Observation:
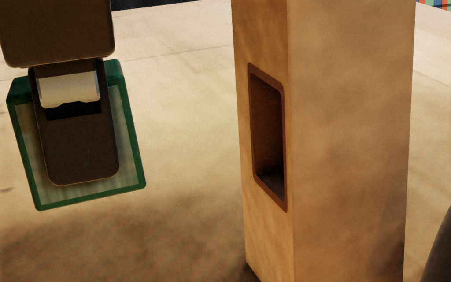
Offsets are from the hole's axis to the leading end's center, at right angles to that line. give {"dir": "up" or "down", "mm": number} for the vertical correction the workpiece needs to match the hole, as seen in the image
{"dir": "down", "mm": 13.4}
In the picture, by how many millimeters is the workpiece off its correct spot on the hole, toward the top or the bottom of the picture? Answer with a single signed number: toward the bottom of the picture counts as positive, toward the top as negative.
-13.4 mm
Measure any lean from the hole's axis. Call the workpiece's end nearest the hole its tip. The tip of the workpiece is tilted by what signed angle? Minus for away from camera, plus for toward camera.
+9°
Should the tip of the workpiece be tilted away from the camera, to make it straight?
Yes
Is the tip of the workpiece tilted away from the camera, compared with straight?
No
